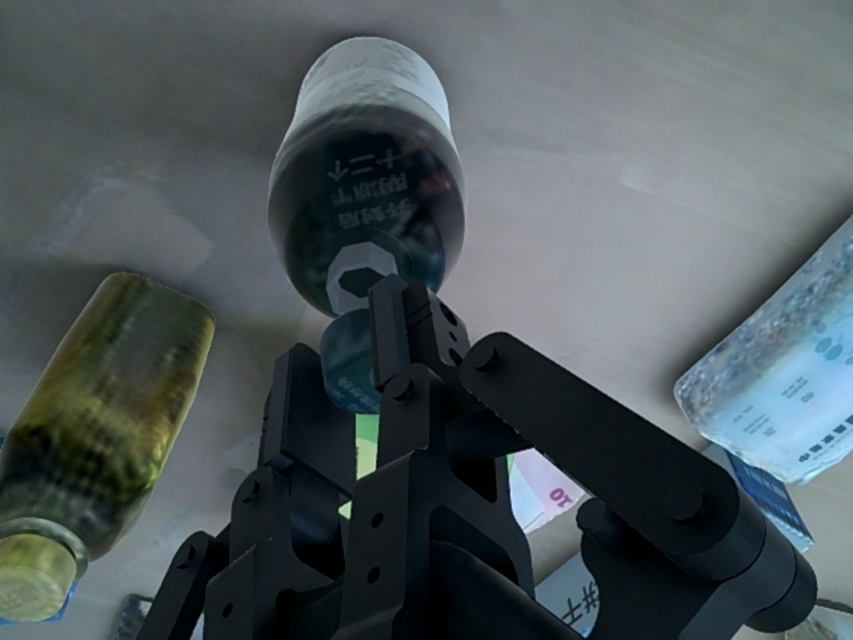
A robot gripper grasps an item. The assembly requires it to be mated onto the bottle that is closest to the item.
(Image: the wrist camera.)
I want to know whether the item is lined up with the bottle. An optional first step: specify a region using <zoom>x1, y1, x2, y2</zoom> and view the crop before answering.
<zoom>250, 180, 460, 390</zoom>
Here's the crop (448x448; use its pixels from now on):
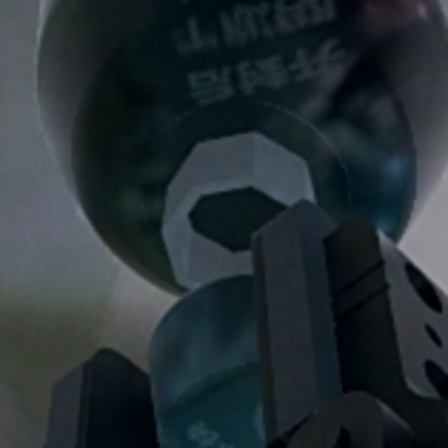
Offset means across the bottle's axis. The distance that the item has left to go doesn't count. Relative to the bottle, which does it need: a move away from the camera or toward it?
toward
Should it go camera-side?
Yes.
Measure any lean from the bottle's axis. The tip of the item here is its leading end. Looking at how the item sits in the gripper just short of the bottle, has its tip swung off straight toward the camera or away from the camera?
Its tip has swung 8° toward the camera.
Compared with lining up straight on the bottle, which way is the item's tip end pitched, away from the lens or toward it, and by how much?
Toward the lens, 8°
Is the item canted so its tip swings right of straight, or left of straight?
Left
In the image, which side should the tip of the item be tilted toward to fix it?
Right
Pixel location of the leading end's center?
(252, 346)
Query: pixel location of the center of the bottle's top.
(240, 244)
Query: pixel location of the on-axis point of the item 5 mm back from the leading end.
(257, 375)
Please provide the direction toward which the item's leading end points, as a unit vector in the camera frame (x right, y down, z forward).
[-0.17, -0.65, 0.74]
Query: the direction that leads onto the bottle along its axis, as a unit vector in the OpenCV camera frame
[-0.04, -0.54, 0.84]
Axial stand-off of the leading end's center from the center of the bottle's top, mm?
18 mm
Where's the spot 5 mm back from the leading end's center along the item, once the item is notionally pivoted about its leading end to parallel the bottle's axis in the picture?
(251, 371)
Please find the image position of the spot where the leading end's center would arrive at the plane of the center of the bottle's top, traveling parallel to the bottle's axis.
(256, 264)
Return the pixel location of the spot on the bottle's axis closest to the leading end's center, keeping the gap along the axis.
(235, 324)
